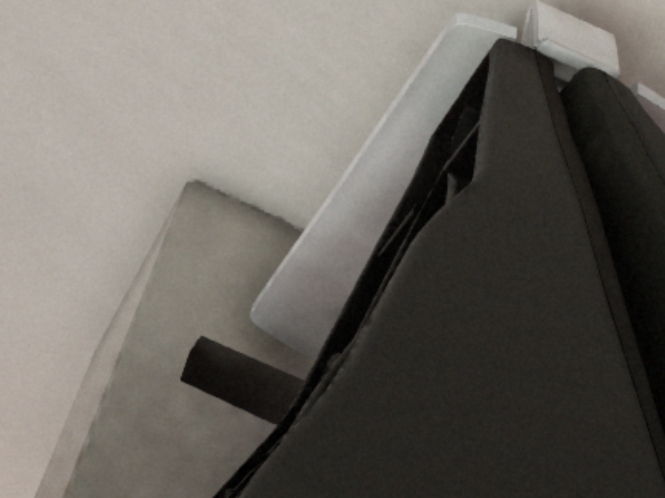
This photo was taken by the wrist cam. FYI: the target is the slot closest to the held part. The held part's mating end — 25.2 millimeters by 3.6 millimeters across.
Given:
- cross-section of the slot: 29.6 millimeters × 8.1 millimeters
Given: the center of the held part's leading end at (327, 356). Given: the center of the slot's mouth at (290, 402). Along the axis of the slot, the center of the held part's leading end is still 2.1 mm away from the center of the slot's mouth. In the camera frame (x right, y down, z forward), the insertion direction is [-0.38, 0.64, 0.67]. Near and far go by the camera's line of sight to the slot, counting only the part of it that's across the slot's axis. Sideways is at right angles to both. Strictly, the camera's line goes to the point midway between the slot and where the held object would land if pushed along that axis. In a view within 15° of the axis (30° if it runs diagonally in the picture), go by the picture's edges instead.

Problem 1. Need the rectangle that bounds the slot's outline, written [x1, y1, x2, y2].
[178, 332, 395, 473]
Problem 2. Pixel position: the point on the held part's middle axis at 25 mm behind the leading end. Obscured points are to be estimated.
(408, 259)
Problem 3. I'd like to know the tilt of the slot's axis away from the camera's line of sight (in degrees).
37
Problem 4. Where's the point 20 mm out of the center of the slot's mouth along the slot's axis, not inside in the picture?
(355, 323)
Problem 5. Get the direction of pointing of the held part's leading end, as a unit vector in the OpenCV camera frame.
[-0.36, 0.61, 0.71]
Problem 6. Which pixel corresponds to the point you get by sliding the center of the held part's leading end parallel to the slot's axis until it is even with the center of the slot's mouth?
(321, 364)
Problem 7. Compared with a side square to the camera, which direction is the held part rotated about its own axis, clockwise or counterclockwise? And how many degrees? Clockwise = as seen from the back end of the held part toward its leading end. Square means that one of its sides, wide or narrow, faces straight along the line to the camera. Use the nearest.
24 degrees counterclockwise
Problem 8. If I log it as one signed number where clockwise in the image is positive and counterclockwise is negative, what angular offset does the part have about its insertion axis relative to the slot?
-2°
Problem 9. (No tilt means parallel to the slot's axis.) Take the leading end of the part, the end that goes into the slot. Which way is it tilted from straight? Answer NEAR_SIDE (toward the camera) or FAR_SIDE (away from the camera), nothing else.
FAR_SIDE
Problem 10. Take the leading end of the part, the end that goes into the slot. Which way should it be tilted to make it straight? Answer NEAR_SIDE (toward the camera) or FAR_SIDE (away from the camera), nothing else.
NEAR_SIDE
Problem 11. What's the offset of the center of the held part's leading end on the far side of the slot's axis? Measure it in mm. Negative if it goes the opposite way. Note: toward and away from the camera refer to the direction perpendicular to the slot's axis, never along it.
8
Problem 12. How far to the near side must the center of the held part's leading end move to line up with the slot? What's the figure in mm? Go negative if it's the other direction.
8
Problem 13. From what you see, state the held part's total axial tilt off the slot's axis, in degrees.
3
